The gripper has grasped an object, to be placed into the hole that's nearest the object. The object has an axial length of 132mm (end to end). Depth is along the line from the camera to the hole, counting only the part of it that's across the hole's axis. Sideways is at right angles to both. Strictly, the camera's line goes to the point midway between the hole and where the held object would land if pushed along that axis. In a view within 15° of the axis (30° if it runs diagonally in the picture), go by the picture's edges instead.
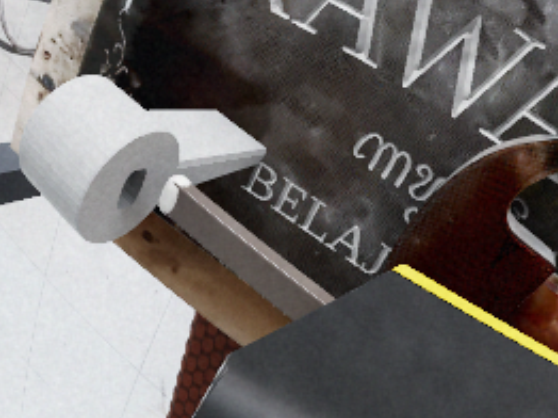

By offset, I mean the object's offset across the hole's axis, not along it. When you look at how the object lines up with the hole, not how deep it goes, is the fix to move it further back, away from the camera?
Yes

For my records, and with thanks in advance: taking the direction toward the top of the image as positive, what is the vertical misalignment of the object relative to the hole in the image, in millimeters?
+5.5 mm

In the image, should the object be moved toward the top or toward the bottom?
Bottom
